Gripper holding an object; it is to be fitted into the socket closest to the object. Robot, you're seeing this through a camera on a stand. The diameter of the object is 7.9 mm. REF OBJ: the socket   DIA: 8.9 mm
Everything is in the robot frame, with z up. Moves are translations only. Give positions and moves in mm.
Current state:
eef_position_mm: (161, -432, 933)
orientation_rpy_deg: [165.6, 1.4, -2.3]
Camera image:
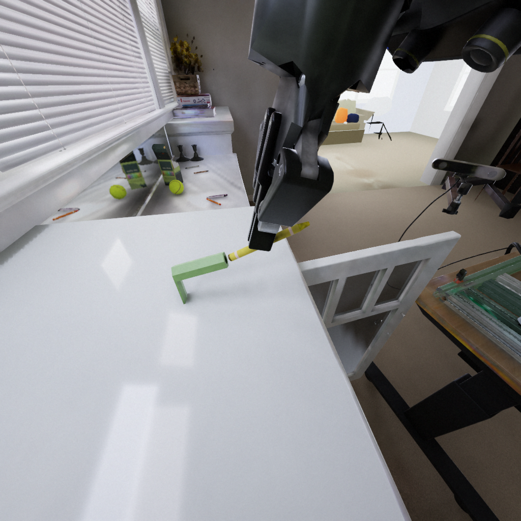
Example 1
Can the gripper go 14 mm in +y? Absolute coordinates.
(161, -418, 933)
